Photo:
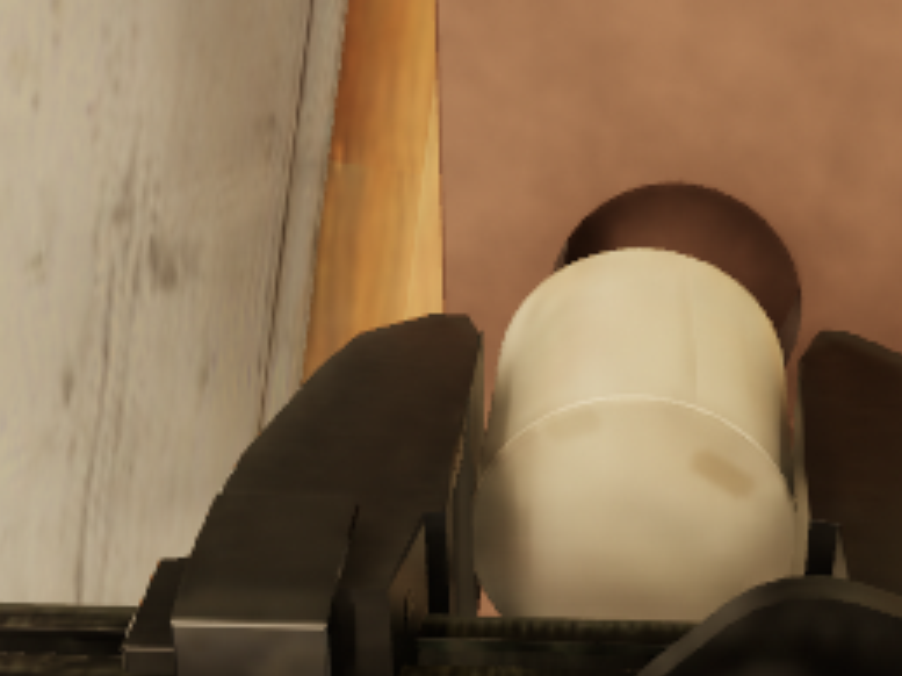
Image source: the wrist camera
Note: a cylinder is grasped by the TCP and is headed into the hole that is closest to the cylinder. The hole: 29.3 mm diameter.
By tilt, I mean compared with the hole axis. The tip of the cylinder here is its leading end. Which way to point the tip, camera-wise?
Away from the camera.
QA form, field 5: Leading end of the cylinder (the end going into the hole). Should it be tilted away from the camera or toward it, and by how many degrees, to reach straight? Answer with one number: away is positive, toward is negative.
9°
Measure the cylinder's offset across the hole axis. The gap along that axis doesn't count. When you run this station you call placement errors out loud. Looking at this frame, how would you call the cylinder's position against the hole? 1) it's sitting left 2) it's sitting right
1
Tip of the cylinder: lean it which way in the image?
Right
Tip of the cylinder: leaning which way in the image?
Left
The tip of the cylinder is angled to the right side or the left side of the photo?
It is angled to the left side.
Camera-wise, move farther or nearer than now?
Farther
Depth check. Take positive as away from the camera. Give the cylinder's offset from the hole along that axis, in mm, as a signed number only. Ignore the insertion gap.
-1.5
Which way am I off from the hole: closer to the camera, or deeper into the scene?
Closer to the camera.
